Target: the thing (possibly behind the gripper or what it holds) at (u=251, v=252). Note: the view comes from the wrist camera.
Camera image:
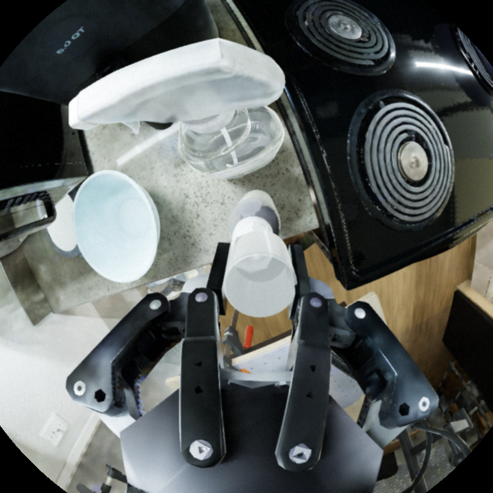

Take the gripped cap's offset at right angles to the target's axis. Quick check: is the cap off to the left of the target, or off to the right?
It's off to the right.

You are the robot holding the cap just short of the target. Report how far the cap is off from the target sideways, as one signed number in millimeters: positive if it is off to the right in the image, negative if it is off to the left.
+6.0 mm

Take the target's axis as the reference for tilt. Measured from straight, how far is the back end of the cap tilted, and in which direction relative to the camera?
3°, toward the camera

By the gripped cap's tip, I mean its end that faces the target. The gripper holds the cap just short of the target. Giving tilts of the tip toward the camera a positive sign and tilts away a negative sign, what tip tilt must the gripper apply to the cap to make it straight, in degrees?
+3°

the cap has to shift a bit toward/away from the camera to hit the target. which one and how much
toward, 1.5 mm
